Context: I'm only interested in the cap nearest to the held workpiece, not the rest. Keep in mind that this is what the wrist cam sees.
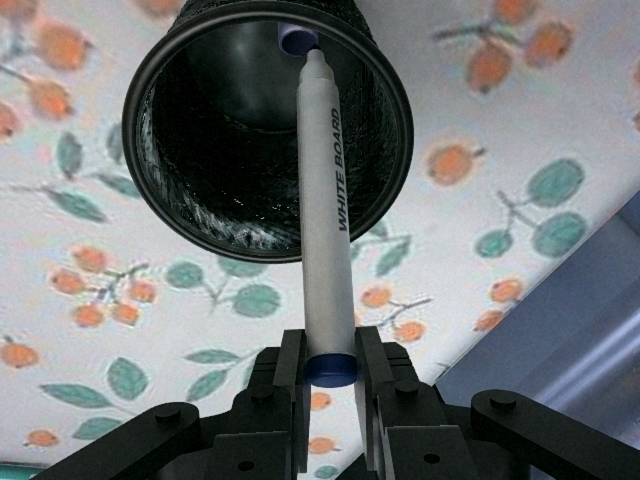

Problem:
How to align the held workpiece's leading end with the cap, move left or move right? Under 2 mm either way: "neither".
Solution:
Left

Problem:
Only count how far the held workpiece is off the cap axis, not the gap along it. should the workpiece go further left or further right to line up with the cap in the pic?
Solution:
further left

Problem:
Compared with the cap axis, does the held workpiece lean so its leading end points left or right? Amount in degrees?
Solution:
Right, 1°

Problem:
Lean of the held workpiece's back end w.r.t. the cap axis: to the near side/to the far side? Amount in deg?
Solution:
Near side, 11°

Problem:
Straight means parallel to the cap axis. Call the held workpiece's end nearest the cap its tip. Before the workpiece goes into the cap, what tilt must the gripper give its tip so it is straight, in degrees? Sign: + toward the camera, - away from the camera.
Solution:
+11°

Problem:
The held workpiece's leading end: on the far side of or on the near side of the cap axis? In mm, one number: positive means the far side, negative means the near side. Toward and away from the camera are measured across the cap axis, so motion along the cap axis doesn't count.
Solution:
-2.9

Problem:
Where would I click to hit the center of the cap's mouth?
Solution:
(298, 43)

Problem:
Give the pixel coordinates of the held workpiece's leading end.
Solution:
(314, 45)

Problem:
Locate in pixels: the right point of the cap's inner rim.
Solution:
(315, 42)

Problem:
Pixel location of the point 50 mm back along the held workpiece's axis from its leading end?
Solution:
(320, 143)

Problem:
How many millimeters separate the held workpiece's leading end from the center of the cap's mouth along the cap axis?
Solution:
3.8 mm

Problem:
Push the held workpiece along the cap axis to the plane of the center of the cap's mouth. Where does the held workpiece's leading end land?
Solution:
(314, 37)
